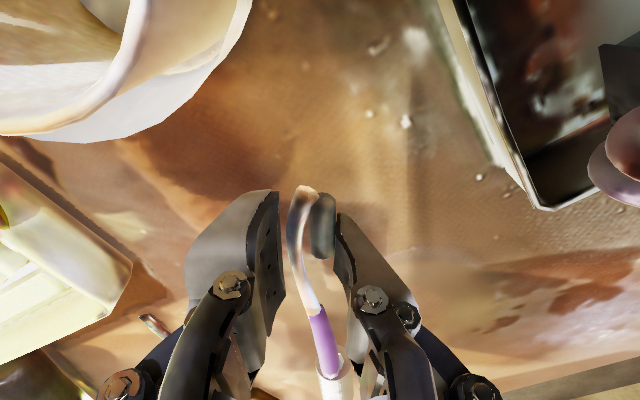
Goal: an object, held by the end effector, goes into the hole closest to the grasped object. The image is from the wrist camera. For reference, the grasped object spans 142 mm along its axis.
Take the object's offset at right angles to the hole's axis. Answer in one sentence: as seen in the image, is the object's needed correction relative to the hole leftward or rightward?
Its needed correction is rightward.
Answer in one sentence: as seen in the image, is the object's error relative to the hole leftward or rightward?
Its error is leftward.
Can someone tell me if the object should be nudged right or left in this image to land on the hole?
It should be nudged right.
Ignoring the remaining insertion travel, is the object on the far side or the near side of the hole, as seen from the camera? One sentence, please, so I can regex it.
It is on the near side.
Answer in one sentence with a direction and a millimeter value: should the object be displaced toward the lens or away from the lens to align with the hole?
It should be displaced 4.8 mm away from the lens.
